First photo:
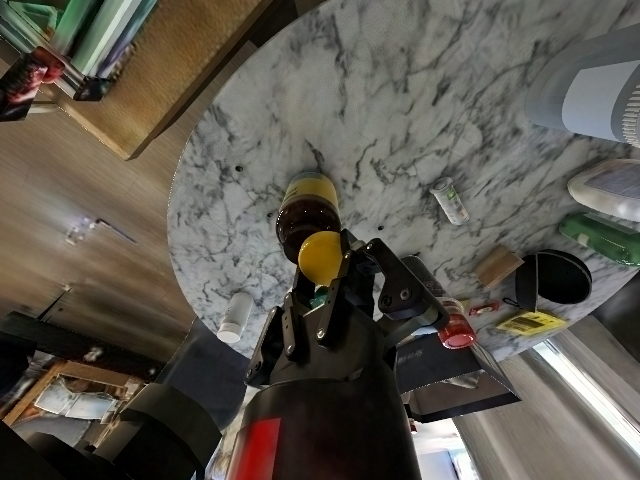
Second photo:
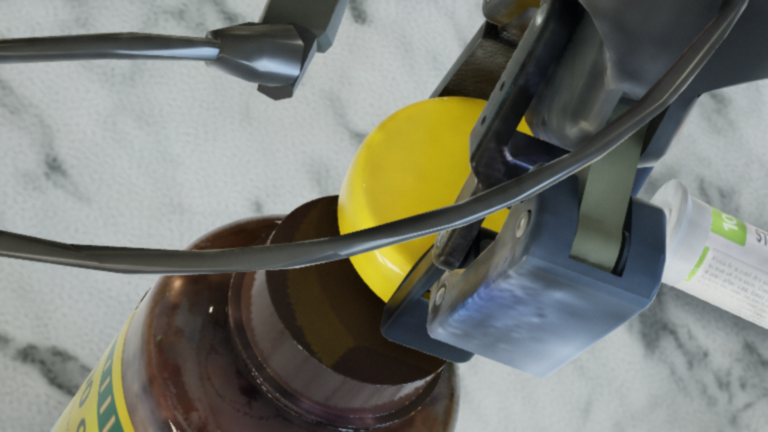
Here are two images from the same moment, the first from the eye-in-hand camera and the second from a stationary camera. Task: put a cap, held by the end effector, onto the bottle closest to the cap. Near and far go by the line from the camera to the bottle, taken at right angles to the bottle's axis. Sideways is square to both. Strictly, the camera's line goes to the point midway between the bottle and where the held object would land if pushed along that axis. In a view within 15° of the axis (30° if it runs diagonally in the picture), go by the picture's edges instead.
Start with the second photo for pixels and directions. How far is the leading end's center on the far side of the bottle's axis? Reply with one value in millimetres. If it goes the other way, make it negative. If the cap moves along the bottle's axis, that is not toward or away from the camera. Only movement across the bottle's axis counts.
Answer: 20.6

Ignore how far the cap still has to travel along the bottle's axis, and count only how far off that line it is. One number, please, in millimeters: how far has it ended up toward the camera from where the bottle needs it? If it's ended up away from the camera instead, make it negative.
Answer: -20.6 mm

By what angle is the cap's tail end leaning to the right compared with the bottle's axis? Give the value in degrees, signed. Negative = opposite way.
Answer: -7

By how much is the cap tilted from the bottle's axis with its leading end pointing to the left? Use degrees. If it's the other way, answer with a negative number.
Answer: -7
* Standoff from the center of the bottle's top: 12.0 mm
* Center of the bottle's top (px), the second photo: (367, 288)
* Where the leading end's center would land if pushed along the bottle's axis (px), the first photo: (327, 249)
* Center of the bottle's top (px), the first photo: (306, 249)
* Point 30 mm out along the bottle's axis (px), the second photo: (420, 222)
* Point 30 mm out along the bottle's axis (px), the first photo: (305, 269)
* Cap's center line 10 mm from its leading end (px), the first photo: (327, 262)
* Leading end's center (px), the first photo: (328, 256)
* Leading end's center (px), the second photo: (458, 228)
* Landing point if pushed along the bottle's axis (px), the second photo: (436, 253)
